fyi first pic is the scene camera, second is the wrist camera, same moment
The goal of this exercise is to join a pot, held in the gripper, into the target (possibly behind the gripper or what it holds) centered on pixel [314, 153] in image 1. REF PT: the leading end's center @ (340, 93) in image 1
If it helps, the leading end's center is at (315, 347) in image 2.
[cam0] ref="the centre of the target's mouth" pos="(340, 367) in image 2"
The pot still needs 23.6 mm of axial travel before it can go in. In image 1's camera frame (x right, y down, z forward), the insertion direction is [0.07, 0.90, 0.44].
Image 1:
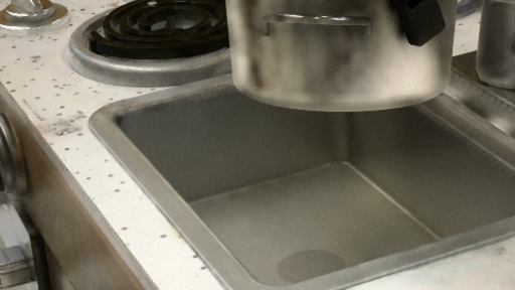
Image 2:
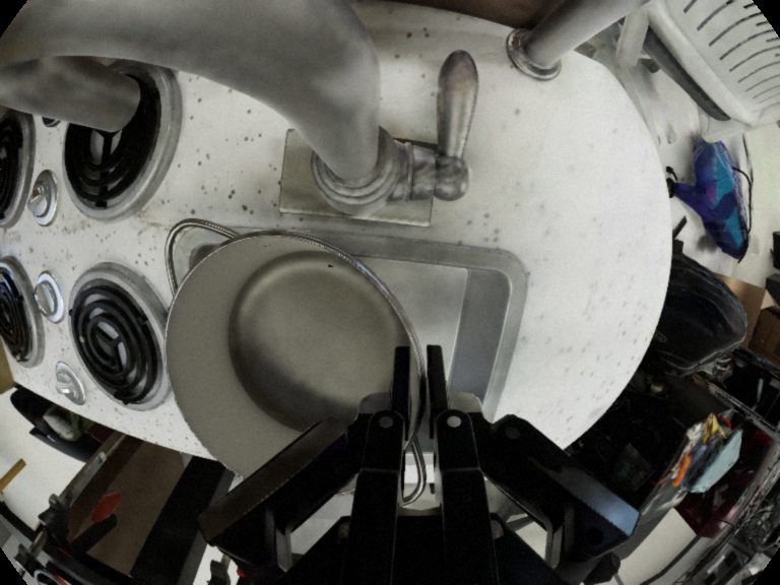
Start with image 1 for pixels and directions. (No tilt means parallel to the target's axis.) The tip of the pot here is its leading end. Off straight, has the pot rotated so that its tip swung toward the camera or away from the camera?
Toward the camera

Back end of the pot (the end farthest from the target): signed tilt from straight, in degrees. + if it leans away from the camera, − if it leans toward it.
12.3°

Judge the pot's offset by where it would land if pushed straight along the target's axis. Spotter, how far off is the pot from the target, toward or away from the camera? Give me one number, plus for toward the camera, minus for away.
-24.4 mm

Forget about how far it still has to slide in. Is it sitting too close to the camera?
No

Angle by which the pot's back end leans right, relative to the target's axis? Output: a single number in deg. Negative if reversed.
3.3

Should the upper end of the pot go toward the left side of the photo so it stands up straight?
Yes
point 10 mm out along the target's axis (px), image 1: (313, 136)
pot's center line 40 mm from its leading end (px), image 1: (340, 20)
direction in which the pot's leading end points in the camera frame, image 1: [0.01, 0.97, 0.24]
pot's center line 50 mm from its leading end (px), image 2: (282, 375)
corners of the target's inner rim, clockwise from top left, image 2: (188, 242), (514, 272), (468, 452), (209, 430)
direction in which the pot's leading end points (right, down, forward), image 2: [0.08, -0.10, 0.99]
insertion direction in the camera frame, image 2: [-0.07, -0.26, 0.96]
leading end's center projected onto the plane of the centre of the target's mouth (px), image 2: (320, 332)
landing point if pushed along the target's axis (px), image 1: (342, 132)

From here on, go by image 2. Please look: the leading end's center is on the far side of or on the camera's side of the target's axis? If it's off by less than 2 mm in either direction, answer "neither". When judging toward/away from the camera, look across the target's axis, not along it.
camera's side
